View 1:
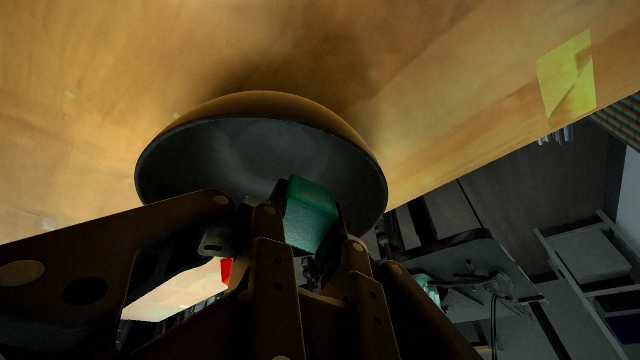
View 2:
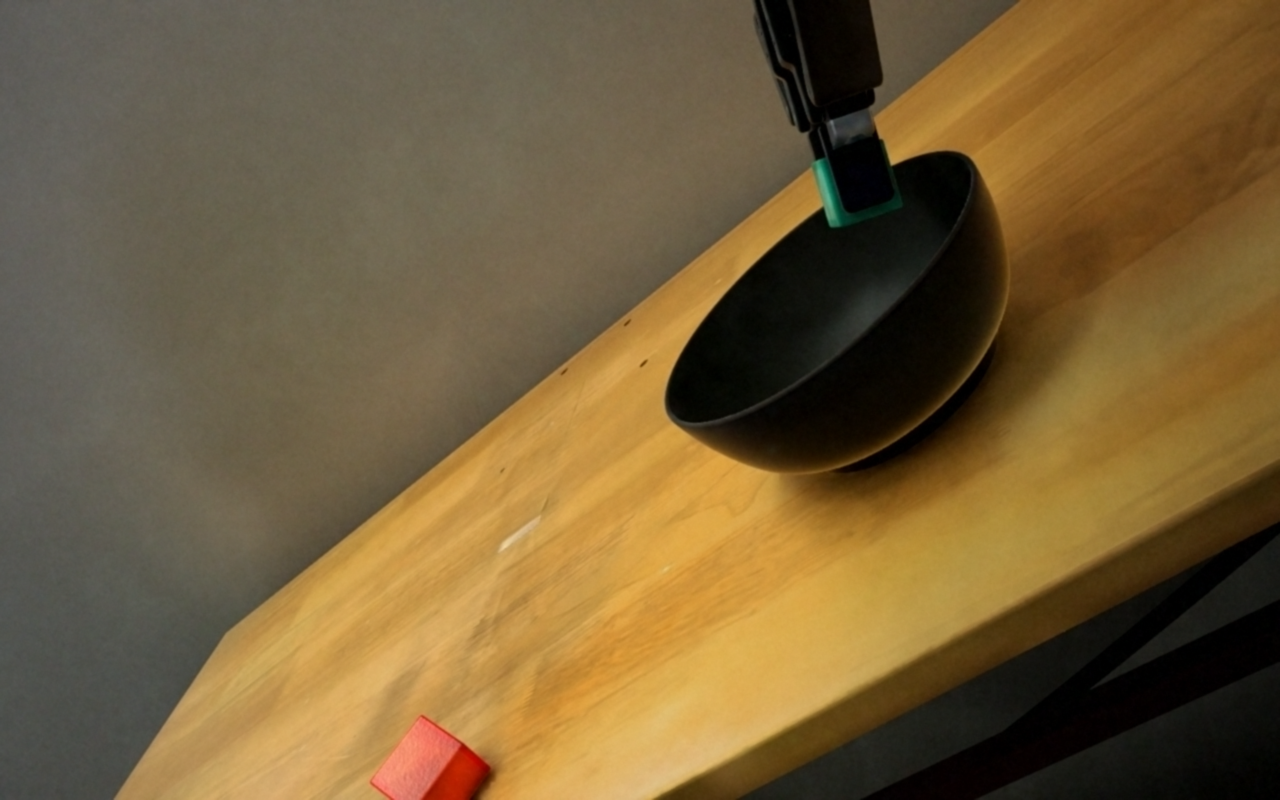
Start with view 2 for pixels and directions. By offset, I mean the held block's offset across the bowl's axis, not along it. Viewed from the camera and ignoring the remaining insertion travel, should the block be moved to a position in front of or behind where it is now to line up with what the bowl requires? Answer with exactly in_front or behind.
behind

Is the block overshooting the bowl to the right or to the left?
right

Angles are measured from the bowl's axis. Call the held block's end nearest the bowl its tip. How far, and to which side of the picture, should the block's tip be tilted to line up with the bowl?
22.8° to the right

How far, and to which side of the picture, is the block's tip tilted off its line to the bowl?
22.8° to the left

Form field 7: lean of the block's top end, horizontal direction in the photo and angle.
Right, 22.8°

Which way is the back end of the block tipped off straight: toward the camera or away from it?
The back end is tipped away from the camera.

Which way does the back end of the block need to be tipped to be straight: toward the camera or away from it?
The back end needs to be tipped toward the camera.
